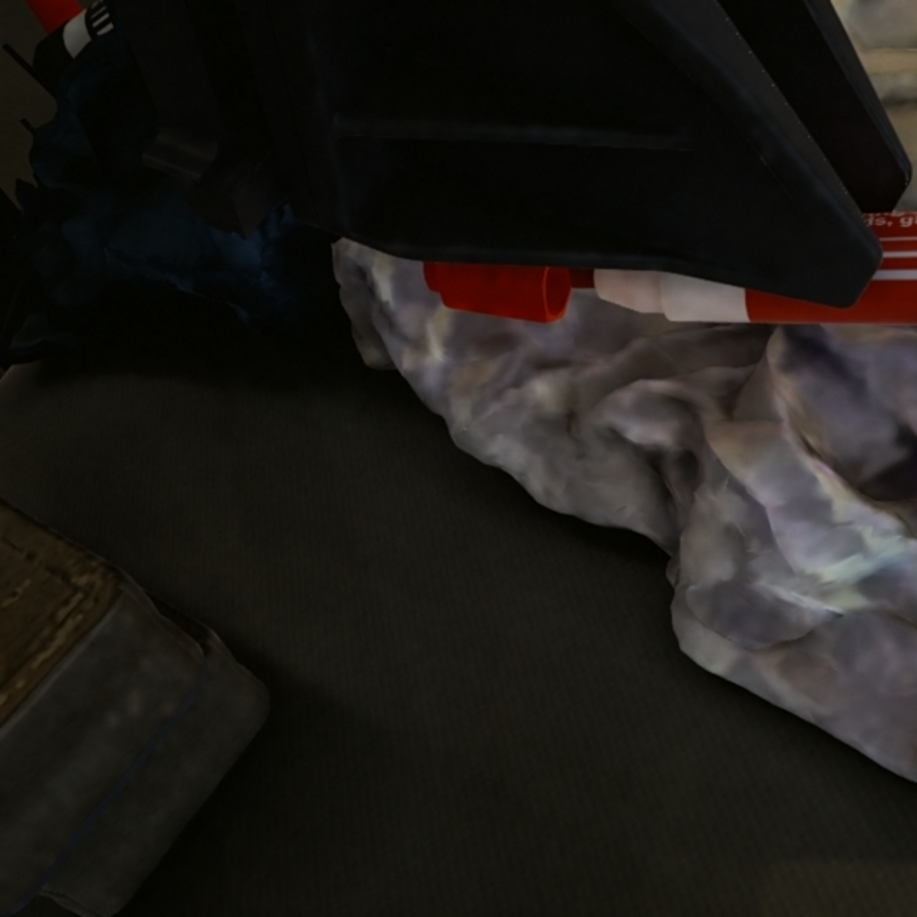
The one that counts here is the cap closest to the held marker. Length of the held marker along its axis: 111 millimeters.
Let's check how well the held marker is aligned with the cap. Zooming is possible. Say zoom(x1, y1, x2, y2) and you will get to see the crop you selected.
zoom(510, 160, 680, 330)
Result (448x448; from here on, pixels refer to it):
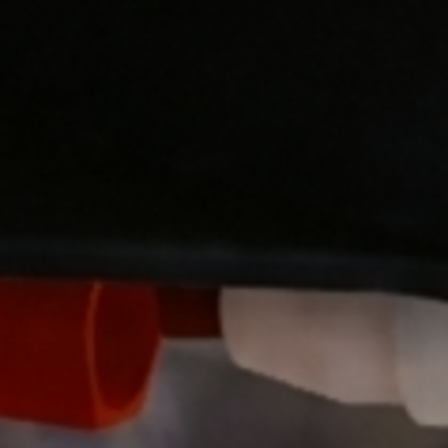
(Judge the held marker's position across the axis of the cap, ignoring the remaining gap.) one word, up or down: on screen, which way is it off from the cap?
up
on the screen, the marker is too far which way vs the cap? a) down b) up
b
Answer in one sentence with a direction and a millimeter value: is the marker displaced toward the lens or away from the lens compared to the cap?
It is displaced 1.3 mm toward the lens.
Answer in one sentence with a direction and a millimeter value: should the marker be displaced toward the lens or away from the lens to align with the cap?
It should be displaced 1.3 mm away from the lens.
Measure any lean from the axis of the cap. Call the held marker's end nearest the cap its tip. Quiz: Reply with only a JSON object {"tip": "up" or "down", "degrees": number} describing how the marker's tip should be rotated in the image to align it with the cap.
{"tip": "up", "degrees": 6}
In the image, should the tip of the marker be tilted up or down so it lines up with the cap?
up
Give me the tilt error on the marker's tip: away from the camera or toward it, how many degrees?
Away from the camera, 4°
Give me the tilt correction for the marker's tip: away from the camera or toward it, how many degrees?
Toward the camera, 4°
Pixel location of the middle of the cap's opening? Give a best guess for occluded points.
(129, 311)
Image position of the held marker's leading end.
(162, 300)
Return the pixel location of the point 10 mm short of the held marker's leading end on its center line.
(297, 298)
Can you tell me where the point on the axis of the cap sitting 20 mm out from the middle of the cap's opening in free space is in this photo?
(404, 342)
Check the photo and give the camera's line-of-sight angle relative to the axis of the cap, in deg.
70°
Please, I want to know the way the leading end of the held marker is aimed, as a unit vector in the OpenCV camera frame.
[-0.86, -0.09, 0.49]
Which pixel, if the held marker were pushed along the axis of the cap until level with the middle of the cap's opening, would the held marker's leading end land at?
(125, 296)
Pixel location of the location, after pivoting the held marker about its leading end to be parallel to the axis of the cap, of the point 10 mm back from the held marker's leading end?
(299, 316)
